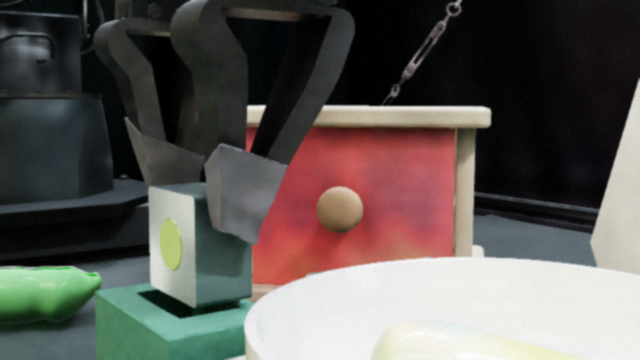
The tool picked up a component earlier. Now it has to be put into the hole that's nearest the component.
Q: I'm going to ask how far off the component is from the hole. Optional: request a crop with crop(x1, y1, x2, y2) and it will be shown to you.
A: crop(50, 90, 320, 360)
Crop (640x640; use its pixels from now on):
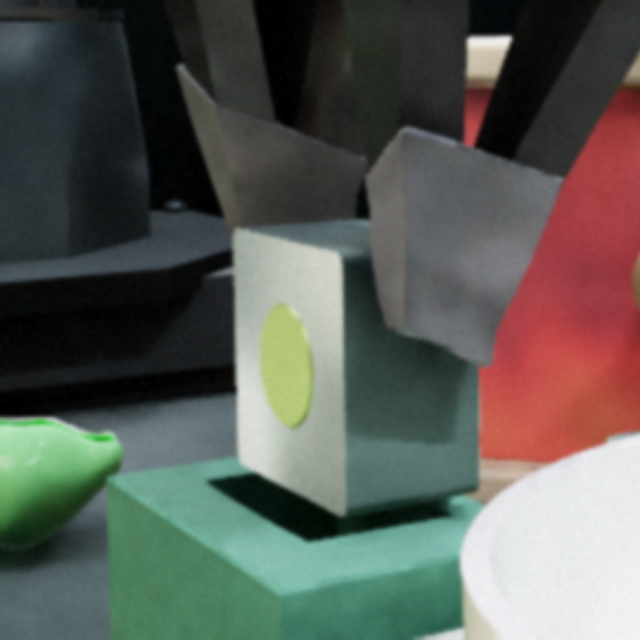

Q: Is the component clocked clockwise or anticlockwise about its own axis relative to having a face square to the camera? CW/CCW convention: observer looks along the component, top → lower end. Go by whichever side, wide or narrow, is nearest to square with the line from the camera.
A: Anticlockwise

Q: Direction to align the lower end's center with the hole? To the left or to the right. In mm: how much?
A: Left, 4.7 mm

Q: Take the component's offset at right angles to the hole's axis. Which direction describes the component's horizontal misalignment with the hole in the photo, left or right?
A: Right

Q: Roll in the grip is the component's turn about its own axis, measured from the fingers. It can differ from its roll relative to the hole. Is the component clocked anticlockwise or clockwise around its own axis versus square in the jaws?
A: Anticlockwise

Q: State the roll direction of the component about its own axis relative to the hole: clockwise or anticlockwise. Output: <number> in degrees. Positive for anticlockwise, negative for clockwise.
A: 1

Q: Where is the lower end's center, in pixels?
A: (355, 478)

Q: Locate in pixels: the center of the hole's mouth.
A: (323, 497)

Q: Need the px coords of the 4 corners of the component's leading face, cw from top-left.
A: (238, 463), (362, 444), (480, 495), (346, 519)

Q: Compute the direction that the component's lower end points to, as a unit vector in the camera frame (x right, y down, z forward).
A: [0.00, 0.99, 0.11]

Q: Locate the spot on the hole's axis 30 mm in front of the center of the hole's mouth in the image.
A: (320, 301)

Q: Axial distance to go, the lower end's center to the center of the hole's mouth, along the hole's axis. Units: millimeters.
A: 2.7 mm

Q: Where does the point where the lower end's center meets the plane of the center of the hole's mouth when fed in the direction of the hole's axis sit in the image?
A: (355, 496)

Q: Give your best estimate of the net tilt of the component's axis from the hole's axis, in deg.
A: 0°
